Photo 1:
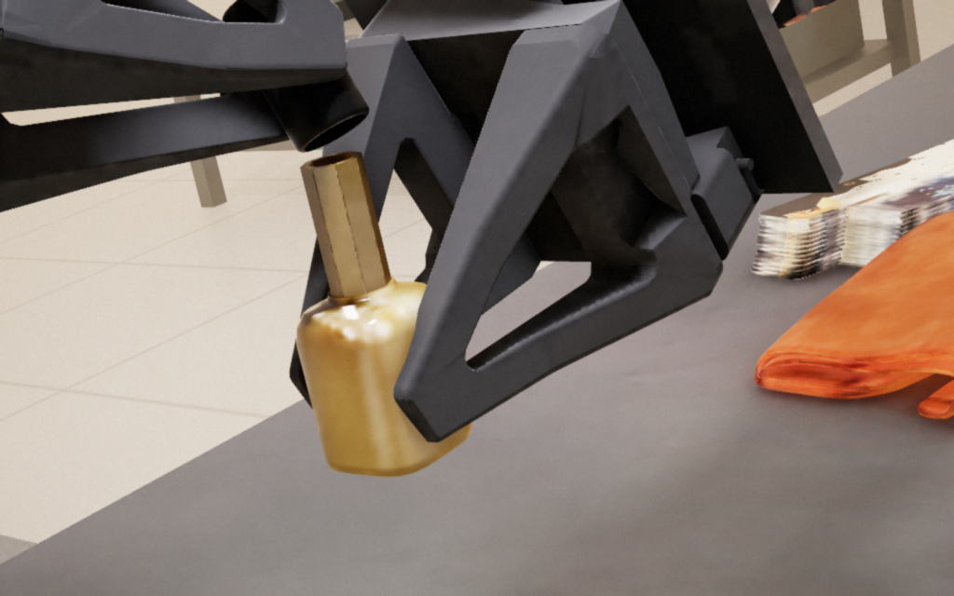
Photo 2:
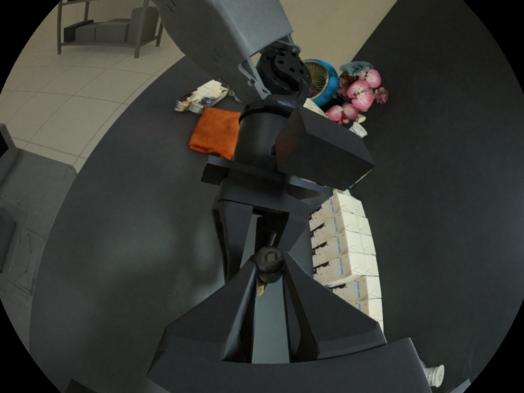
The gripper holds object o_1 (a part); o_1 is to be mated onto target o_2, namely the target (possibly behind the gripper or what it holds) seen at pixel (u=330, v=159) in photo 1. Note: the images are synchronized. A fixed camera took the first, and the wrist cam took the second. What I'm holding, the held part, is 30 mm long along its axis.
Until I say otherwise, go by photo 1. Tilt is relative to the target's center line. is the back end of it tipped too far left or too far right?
left

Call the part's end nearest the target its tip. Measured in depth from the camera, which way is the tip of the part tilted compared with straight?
Toward the camera

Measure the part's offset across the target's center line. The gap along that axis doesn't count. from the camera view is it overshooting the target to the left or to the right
to the right

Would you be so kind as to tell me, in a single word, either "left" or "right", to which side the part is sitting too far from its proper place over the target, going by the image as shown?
right
